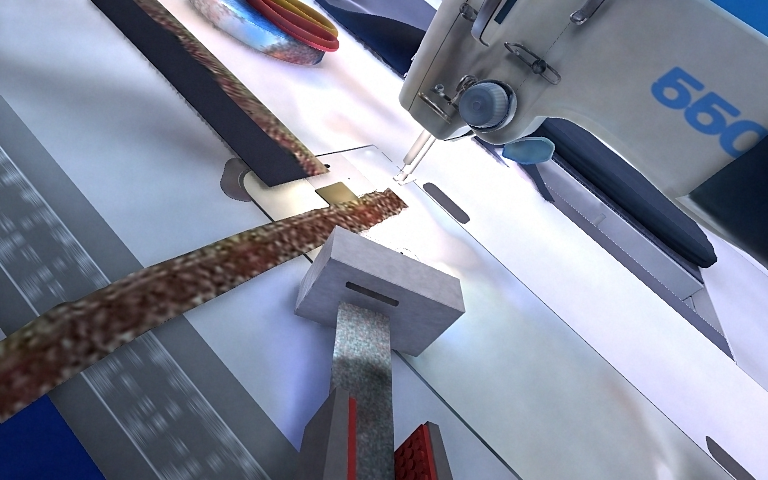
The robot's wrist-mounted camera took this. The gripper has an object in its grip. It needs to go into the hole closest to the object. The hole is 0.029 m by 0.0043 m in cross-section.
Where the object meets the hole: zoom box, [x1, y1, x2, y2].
[180, 160, 500, 480]
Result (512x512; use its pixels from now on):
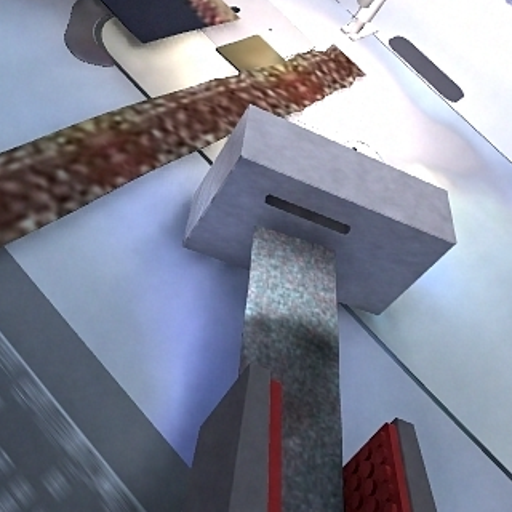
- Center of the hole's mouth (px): [308, 214]
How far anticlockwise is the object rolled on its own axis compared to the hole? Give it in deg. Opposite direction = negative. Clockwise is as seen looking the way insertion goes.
4
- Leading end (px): [295, 238]
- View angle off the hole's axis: 47°
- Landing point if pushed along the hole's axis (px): [296, 226]
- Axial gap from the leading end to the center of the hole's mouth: 4.5 mm
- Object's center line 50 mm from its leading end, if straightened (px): [285, 399]
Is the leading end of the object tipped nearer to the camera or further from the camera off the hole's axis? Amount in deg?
Further, 3°
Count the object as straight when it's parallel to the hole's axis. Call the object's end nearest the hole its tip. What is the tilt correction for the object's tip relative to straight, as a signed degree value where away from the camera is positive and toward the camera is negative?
-3°
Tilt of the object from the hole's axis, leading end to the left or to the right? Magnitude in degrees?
Left, 1°
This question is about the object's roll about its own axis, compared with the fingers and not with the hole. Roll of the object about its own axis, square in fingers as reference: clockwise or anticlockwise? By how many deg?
Anticlockwise, 6°
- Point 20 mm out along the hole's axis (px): [305, 268]
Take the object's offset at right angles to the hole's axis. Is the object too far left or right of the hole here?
left
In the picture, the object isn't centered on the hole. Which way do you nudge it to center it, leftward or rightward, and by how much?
Rightward, 3.4 mm
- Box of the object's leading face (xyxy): [255, 224, 334, 252]
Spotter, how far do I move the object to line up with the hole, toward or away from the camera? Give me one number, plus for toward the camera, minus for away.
+5.6 mm
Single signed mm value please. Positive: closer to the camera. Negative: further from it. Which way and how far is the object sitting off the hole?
-5.6
